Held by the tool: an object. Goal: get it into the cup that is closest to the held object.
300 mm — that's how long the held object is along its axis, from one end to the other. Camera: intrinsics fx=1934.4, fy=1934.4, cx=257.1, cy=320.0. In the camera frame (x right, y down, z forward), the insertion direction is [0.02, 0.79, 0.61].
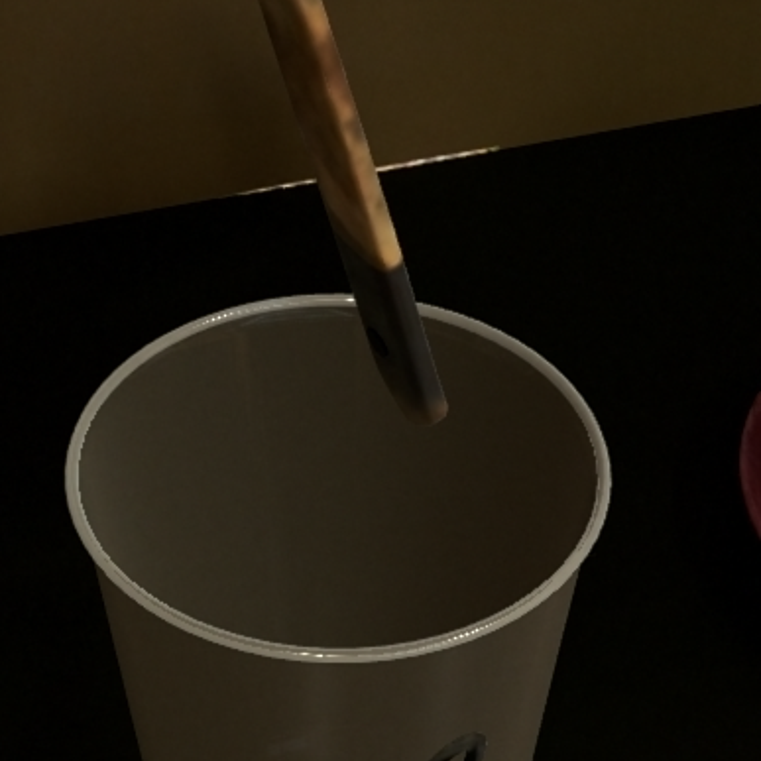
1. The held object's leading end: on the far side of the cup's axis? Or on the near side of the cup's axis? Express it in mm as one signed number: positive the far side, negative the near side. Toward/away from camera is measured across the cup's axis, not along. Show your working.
Bottom at [421, 411], cup at [336, 454]
Gap along the axis ≈ 0.8 mm
Pushed straight in, it lands at [421, 414]
Its miss has a component of 41.6 px to the far side
Scale that way ≈ 3.61 px/mm
Offset = 41.6 / 3.61 = 11.5 mm
Answer: 11.5
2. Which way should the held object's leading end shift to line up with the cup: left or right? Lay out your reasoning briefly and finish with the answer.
Bottom at [421, 411], cup at [336, 454]
Gap along the axis ≈ 0.8 mm
Pushed straight in, it lands at [421, 414]
Its miss has a component of 83.8 px right
Scale that way ≈ 5.51 px/mm
Offset = 83.8 / 5.51 = 15.2 mm
Answer: Left
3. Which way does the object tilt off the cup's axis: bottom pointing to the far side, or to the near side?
Far side
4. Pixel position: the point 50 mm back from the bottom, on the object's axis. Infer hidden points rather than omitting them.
[363, 219]
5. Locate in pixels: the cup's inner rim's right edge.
[598, 461]
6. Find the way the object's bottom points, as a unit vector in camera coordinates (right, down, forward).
[0.25, 0.67, 0.70]
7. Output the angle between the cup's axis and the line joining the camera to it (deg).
48 degrees
